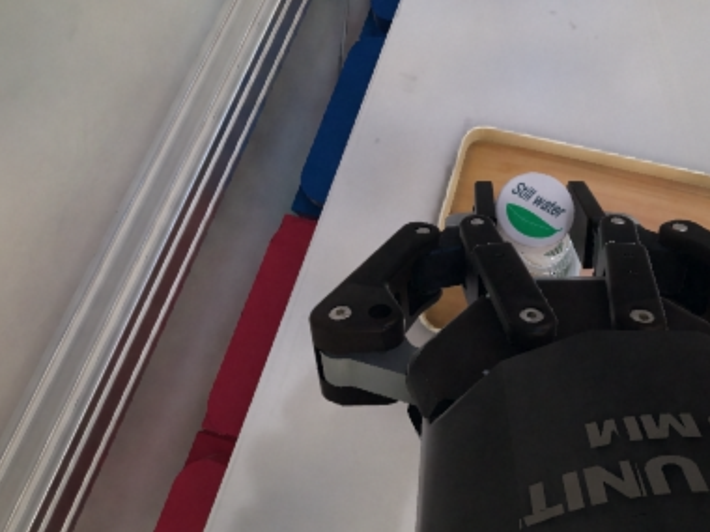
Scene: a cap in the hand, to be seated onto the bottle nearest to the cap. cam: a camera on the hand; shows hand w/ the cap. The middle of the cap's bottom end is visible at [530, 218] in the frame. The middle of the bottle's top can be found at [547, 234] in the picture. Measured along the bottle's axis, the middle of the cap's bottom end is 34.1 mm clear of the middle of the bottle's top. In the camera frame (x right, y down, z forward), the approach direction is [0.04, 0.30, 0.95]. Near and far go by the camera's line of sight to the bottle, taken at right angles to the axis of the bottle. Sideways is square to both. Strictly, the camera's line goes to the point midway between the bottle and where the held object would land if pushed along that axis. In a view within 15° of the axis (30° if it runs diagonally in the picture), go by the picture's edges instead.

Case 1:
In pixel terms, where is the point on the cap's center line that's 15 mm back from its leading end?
[535, 209]
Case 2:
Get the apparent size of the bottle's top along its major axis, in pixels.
52 px
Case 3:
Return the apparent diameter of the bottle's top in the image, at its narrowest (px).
49 px
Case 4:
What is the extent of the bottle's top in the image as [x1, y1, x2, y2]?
[521, 210, 573, 259]
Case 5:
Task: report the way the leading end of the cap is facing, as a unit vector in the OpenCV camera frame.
[0.02, 0.27, 0.96]
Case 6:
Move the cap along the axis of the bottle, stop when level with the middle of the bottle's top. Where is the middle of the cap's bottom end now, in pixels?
[521, 236]
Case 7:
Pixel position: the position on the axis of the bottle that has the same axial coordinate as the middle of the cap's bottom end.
[559, 215]
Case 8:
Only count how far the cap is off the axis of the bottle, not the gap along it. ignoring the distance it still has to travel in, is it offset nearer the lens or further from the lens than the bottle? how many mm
nearer the lens, 7 mm
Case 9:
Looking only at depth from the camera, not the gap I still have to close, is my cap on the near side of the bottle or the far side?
It's on the near side.
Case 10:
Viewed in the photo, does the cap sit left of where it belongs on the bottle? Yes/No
Yes
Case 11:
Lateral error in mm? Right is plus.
-10 mm
